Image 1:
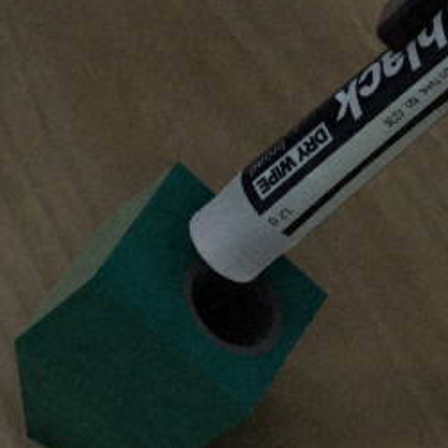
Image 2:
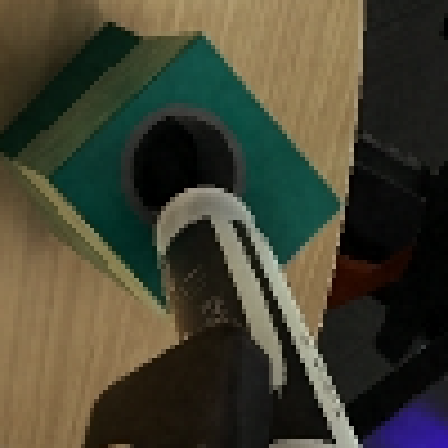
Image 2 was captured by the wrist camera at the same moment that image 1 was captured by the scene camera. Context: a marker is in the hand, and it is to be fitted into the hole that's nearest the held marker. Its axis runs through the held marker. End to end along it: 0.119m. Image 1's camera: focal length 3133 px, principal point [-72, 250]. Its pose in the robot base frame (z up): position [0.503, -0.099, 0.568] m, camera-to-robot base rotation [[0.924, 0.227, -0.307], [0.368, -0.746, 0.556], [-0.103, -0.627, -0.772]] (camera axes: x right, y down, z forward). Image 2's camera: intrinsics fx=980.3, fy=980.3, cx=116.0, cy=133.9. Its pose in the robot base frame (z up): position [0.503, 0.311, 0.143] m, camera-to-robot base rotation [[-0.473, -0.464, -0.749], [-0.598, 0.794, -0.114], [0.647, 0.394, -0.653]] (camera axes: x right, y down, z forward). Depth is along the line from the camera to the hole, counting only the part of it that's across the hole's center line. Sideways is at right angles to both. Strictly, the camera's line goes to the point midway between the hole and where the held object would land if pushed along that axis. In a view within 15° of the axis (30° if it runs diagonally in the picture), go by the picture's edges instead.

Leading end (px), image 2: [206, 233]
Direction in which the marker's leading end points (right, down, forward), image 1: [-0.58, 0.55, 0.60]
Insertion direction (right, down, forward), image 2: [-0.27, -0.06, 0.96]
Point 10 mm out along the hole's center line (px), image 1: [256, 286]
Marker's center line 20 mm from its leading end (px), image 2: [220, 276]
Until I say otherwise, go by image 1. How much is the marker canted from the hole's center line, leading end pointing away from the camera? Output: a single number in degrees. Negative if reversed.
-17
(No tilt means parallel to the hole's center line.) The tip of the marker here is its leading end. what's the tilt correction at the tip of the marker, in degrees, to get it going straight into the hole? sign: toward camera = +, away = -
-17°
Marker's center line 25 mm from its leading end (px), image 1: [298, 182]
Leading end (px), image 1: [221, 247]
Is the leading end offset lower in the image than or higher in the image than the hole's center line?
Higher
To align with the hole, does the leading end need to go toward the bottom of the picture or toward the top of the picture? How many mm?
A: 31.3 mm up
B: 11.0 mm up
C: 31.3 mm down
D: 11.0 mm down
D
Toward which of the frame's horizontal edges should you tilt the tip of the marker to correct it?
Toward the top edge
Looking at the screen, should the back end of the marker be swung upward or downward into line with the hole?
downward
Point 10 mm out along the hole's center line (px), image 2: [205, 174]
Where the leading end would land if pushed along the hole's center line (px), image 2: [197, 229]
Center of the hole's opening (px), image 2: [185, 169]
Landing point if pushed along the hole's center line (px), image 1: [210, 256]
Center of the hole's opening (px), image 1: [232, 304]
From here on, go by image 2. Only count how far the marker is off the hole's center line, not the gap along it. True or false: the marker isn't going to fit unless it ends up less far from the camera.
True
